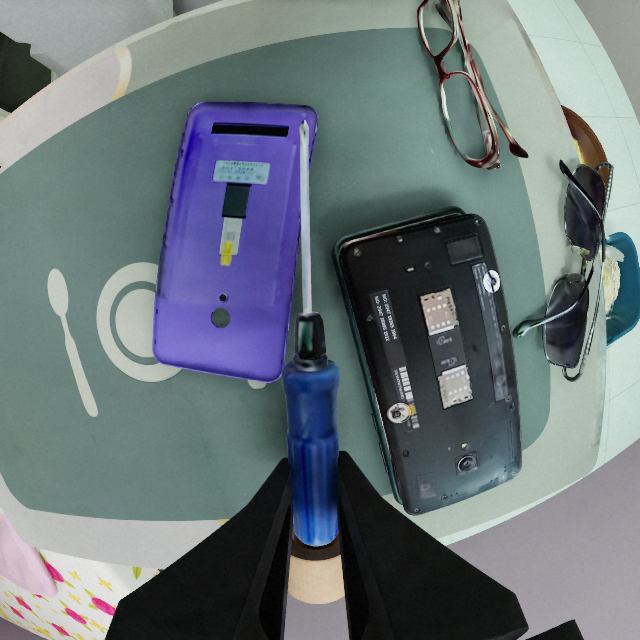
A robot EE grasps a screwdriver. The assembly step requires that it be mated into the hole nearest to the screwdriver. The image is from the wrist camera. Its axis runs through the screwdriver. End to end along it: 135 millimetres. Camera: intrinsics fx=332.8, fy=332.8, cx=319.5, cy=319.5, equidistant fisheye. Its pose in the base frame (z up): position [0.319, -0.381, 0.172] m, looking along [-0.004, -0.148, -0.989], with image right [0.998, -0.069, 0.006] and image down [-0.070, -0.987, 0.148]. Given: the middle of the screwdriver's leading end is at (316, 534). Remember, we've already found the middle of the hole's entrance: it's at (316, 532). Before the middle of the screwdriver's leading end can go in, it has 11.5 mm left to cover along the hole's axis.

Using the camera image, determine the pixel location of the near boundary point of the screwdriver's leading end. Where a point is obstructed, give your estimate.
(317, 548)

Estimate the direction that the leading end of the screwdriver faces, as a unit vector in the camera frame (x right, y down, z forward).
[0.02, 0.97, 0.23]

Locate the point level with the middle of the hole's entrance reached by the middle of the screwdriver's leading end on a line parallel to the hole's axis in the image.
(317, 553)

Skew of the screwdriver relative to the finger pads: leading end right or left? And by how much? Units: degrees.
right, 1°

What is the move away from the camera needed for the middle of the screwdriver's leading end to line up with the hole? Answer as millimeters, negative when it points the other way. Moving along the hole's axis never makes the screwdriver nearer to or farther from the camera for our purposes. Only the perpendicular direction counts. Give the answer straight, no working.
12.4

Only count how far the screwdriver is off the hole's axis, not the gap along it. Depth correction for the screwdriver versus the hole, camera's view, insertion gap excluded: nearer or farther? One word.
farther

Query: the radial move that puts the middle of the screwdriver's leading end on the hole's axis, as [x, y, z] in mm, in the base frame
[-0.6, 0.0, -12.4]

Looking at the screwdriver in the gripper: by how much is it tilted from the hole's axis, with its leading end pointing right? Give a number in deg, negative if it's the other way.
0

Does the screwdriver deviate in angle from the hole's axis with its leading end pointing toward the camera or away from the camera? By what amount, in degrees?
away, 5°

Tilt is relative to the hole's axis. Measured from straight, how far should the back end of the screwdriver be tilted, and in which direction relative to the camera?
5°, away from the camera

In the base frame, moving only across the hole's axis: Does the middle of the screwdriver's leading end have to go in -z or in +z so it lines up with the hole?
-z

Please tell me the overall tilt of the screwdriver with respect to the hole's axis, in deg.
5°
